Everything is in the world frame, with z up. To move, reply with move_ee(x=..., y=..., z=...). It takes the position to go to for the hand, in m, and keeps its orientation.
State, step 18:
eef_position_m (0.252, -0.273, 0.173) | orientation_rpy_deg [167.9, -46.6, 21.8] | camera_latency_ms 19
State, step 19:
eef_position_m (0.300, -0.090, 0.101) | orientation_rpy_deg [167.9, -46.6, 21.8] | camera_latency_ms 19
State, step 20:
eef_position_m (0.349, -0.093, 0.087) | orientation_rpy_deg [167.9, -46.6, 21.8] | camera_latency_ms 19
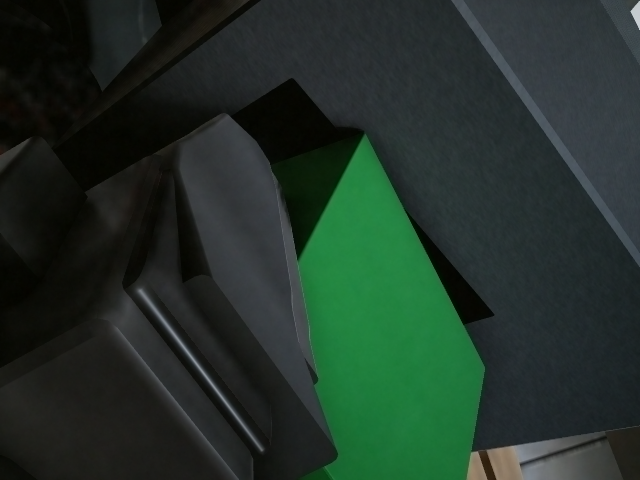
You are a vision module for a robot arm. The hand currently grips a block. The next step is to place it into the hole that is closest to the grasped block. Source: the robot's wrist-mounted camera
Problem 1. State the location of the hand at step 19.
(0.300, -0.090, 0.101)
